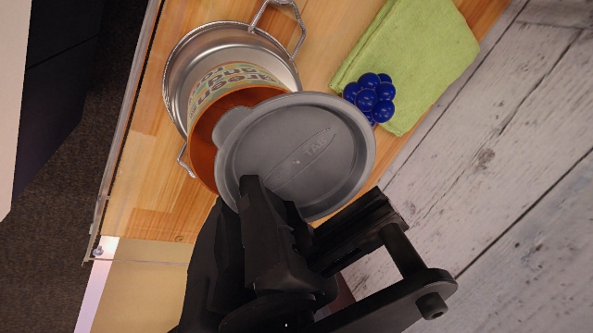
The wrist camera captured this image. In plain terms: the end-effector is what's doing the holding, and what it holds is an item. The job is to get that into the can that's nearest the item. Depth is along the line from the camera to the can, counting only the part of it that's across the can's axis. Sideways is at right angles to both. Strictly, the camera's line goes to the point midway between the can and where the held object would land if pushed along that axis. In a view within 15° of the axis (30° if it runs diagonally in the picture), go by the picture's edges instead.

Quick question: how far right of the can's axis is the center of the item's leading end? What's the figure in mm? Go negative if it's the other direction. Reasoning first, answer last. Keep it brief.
Leading end at (296, 162), can at (258, 150)
Gap along the axis ≈ 21.4 mm
Pushed straight in, it lands at (281, 139)
Its miss has a component of 25.8 px right
Scale that way ≈ 2.07 px/mm
Offset = 25.8 / 2.07 = 12.5 mm
So: 12.5
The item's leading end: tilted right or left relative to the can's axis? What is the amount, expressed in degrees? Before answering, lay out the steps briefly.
Leading end at (296, 162)
10 mm back along its center line: (301, 177)
If it were straight, that would be at (304, 175)
The difference has a component of 3.2 px left
At about 2.55 px/mm, that's 3.2 / 2.55 = 1.3 mm
Its back end leans asin(1.3 / 10) = 7° that way, so its leading end points right
So: right, 7°
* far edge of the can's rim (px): (282, 191)
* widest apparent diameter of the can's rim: 128 px
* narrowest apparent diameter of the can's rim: 110 px
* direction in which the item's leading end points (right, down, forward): [-0.22, -0.59, 0.78]
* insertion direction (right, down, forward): [-0.33, -0.53, 0.78]
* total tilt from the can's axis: 7°
